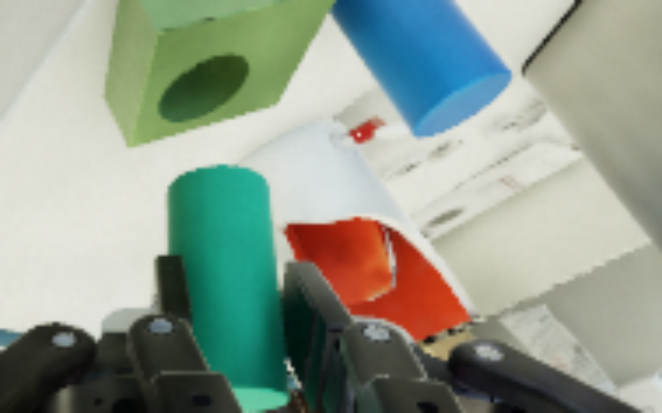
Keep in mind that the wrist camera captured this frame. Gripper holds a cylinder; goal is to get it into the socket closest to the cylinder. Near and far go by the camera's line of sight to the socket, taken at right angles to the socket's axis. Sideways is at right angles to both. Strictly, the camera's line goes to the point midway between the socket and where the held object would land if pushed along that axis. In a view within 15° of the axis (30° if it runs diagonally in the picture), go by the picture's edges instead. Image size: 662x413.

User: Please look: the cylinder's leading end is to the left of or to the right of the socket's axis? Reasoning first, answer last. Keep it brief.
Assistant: Leading end at (216, 191), socket at (203, 90)
Gap along the axis ≈ 32.0 mm
Pushed straight in, it lands at (171, 105)
Its miss has a component of 36.1 px to the left
Scale that way ≈ 3.33 px/mm
Offset = 36.1 / 3.33 = 10.8 mm
Answer: Left
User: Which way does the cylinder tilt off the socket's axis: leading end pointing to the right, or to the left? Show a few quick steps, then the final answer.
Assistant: Leading end at (216, 191)
50 mm back along its center line: (226, 360)
If it were straight, that would be at (300, 348)
The difference has a component of 67.8 px to the left
At about 3.87 px/mm, that's 67.8 / 3.87 = 17.5 mm
Its tail end leans asin(17.5 / 50) = 20° that way, so its leading end points to the right
Answer: Right
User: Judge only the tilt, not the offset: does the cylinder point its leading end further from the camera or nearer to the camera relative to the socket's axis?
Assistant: Further
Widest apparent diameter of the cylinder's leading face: 104 px
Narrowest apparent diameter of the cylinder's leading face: 52 px
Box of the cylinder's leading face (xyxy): [165, 163, 269, 216]
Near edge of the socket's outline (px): (192, 66)
